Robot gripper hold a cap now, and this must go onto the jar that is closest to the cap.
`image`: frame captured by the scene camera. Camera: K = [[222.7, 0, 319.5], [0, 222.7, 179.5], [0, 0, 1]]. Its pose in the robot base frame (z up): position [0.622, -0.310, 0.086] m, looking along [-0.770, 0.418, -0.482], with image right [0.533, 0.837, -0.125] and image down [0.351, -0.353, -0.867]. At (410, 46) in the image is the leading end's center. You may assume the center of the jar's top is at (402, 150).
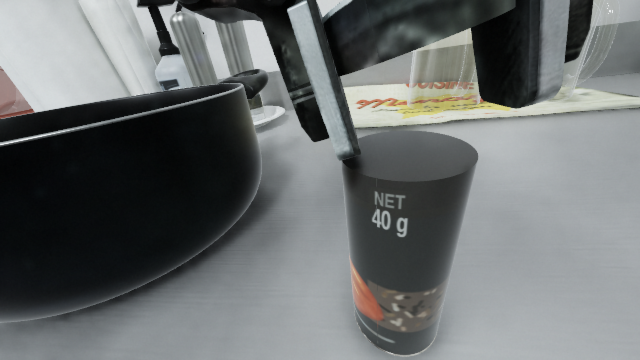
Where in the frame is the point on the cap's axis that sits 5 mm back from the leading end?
(407, 24)
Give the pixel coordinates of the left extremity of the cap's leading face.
(338, 74)
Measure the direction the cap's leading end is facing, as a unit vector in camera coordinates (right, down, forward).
[0.35, 0.84, 0.41]
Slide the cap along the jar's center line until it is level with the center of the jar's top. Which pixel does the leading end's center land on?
(404, 150)
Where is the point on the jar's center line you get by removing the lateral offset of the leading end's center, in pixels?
(408, 46)
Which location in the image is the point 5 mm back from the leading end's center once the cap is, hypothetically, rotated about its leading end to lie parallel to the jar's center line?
(412, 22)
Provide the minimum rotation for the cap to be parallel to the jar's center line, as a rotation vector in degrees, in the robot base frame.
[-10, 9, 0]
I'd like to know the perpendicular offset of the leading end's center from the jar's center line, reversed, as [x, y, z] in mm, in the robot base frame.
[-0.6, 0.1, 0.0]
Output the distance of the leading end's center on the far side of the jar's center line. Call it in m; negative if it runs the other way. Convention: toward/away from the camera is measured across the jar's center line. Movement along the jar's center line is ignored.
-0.0005
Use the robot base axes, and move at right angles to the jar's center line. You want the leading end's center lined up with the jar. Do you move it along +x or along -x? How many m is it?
-x, 0.0006 m
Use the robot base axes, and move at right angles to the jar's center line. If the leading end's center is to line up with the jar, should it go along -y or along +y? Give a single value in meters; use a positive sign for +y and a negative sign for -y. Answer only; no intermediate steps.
+0.0001
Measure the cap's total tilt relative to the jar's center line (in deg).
14°
